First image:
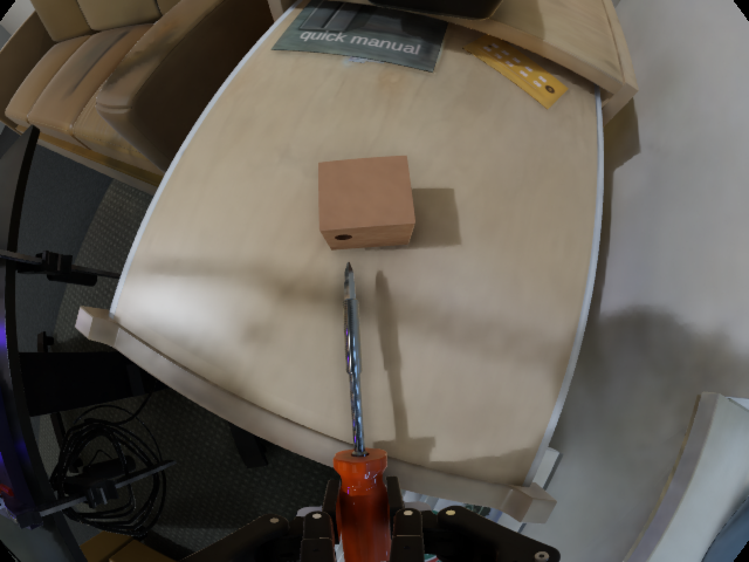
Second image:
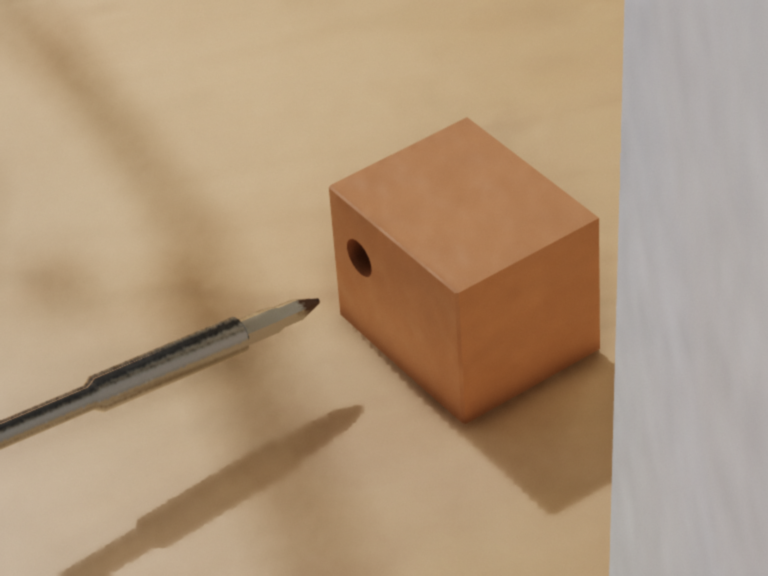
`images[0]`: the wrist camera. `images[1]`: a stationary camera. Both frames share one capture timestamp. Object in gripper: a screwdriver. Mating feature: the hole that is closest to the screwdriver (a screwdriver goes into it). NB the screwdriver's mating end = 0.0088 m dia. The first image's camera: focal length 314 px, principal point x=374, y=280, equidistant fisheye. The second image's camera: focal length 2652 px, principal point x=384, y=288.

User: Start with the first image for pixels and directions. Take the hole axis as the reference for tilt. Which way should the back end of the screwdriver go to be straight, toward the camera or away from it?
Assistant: Away from the camera, by 5.3°.
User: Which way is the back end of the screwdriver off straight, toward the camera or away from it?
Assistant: Toward the camera, by 5.3°.
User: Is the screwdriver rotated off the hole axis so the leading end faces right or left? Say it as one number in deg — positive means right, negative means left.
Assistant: 0.9
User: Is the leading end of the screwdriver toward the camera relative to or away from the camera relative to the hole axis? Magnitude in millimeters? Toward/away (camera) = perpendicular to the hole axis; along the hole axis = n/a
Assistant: away, 4.4 mm
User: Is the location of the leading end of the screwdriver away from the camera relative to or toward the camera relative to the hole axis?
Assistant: away
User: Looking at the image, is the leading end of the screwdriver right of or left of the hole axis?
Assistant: right
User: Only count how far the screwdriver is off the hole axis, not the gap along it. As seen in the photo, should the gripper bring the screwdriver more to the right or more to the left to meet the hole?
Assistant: It should bring it more to the left.
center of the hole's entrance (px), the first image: x=343, y=237
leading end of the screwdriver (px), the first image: x=348, y=262
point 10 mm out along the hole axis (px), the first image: x=344, y=254
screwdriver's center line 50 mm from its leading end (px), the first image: x=353, y=352
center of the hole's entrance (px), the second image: x=359, y=258
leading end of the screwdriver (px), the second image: x=318, y=300
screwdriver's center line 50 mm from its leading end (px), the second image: x=135, y=378
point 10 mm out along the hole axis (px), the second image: x=324, y=275
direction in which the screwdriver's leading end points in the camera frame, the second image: [0.81, -0.35, 0.47]
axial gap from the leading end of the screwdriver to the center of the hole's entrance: 13.4 mm
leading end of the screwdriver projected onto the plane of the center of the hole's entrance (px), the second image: x=364, y=276
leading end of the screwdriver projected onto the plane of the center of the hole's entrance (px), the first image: x=347, y=239
